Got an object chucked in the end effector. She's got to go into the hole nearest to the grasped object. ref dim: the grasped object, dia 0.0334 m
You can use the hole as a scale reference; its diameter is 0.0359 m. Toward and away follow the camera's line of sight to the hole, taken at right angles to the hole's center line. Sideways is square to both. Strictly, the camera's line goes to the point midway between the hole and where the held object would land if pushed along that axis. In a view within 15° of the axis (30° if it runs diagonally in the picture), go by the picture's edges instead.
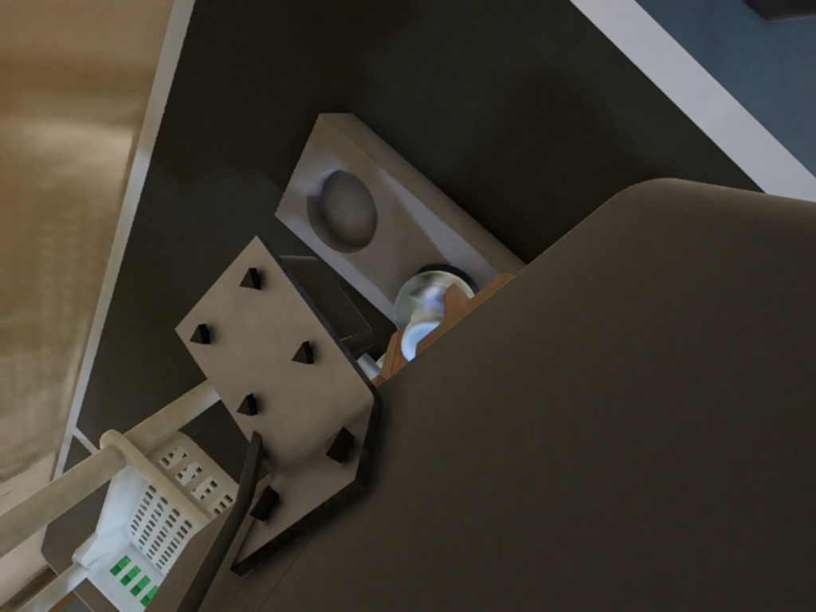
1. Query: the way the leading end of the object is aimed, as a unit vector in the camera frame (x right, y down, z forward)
[0.12, -0.35, 0.93]
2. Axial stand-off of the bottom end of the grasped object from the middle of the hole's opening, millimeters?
8.3 mm
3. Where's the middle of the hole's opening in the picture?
(442, 303)
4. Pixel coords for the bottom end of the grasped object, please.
(435, 310)
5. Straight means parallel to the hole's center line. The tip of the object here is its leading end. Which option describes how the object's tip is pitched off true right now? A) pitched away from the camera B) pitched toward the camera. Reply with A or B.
A
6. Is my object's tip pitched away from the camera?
Yes.
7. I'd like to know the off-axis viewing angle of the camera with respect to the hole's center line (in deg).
31°
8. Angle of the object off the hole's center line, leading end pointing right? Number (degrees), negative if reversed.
-12
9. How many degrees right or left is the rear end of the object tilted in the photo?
12° right.
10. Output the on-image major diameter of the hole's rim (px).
85 px
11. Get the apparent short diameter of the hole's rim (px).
73 px
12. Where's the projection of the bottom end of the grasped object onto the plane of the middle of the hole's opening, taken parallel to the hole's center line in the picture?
(442, 302)
